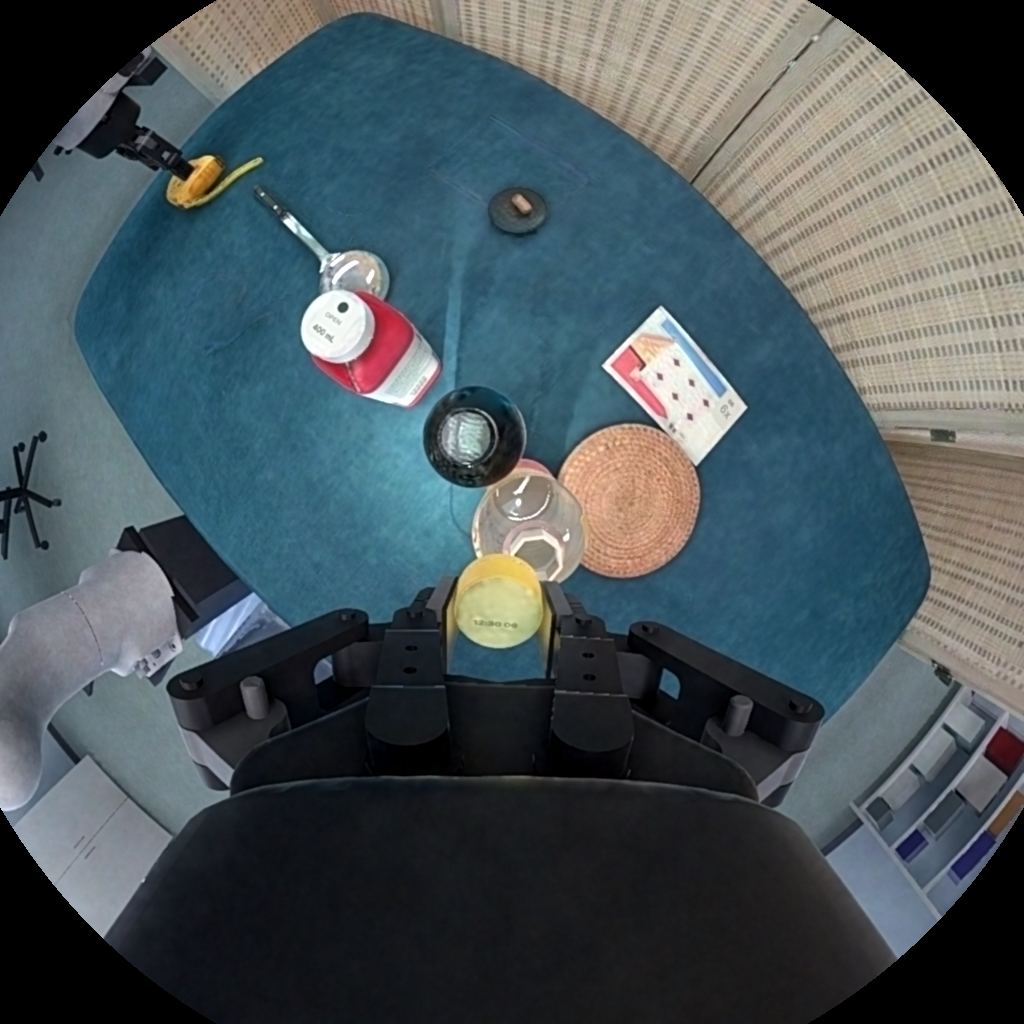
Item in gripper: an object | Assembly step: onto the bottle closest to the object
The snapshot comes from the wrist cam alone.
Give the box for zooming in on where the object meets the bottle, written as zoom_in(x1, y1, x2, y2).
zoom_in(380, 490, 610, 720)
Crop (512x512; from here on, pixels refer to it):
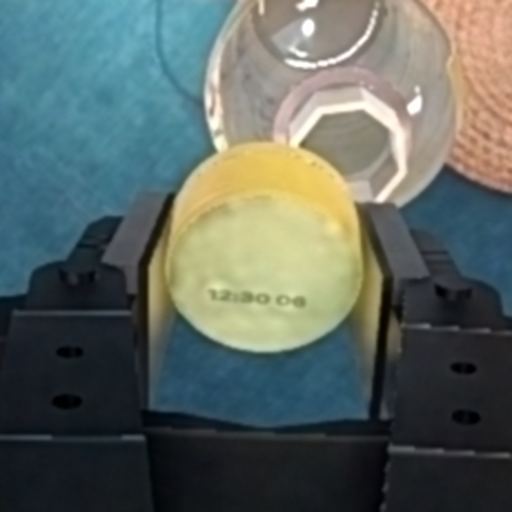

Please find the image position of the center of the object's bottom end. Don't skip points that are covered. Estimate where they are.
(265, 221)

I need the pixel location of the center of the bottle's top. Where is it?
(348, 159)

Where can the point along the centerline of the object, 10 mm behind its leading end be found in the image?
(264, 254)

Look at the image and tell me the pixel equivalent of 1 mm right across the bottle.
4.8

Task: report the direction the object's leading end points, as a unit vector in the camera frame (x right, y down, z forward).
[-0.01, -0.36, 0.93]

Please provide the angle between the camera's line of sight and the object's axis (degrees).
32

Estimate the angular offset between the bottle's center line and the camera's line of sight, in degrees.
18

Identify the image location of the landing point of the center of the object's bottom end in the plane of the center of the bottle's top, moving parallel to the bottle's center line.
(269, 155)

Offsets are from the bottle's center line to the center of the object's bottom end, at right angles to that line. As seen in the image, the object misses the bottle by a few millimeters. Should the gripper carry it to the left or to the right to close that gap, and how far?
To the right, 16 mm

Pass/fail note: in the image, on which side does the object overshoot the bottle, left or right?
Left

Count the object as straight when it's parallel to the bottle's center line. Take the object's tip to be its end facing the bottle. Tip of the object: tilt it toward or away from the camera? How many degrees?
Away, 10°

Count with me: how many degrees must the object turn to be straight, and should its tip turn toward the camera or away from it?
10 degrees, away from the camera.

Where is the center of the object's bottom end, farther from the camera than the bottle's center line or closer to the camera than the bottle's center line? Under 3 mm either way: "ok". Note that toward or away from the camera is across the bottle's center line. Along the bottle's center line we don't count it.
ok

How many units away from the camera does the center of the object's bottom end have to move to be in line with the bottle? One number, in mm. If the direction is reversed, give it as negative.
2
